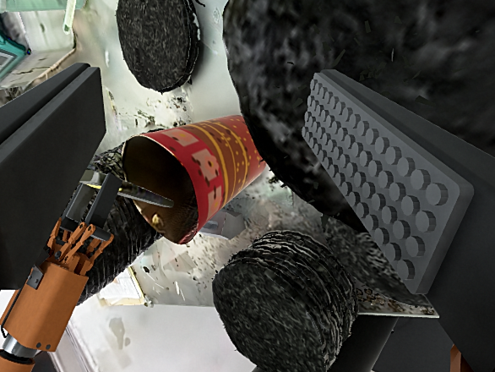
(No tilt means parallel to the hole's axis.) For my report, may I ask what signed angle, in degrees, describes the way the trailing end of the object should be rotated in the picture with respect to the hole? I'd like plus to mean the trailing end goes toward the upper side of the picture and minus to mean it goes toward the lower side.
+5.4°
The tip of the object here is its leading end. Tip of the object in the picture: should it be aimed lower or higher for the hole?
lower
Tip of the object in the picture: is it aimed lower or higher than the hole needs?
higher
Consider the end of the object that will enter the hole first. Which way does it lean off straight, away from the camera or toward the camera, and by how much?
Toward the camera, 1.8°
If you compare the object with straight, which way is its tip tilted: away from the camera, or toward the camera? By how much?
Toward the camera, 1.8 degrees
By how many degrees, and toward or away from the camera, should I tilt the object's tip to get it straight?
1.8 degrees, away from the camera.
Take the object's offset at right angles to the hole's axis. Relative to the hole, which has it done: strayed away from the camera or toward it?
toward
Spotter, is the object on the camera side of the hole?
Yes
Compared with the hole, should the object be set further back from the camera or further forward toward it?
Further back
